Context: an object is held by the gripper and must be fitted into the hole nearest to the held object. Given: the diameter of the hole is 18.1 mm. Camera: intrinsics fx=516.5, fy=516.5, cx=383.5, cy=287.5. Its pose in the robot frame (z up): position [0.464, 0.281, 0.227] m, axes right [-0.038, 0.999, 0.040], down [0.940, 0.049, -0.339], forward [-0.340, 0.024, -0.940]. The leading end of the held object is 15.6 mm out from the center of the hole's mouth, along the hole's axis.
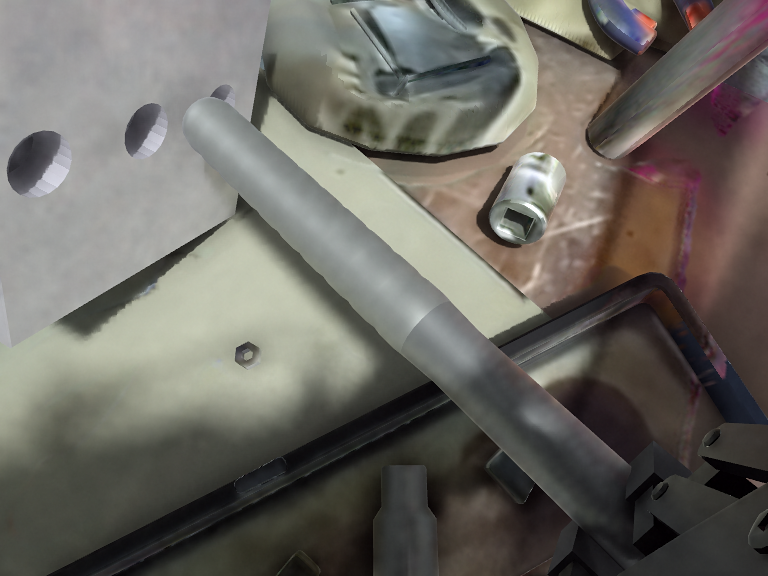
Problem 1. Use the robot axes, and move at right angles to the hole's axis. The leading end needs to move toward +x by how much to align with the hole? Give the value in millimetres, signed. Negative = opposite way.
+9.3

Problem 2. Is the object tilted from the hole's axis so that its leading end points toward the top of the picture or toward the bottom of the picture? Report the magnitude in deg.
13° up

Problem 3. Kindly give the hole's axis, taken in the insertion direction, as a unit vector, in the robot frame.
[-0.44, -0.90, 0.00]

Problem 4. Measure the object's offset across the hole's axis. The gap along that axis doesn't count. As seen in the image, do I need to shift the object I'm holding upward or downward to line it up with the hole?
downward

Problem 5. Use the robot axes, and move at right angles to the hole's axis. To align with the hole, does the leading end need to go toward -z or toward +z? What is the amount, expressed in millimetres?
4.6 mm -z

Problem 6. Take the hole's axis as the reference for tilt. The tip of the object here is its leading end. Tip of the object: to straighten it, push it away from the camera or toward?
Toward

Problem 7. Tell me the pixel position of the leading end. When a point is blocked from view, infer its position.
(204, 119)

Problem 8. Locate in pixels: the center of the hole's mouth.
(147, 131)

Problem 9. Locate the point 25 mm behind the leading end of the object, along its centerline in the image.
(250, 163)

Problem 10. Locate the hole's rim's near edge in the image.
(127, 123)

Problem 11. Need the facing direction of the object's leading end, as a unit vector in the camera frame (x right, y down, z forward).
[-0.67, -0.63, 0.39]

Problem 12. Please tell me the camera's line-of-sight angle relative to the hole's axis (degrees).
54

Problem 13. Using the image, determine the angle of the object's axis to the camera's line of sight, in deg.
41

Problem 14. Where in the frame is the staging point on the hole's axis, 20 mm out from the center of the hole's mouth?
(200, 159)

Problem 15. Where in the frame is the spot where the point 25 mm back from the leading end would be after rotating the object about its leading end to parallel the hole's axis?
(273, 154)

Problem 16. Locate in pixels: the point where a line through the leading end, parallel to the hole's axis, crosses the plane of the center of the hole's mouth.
(162, 98)
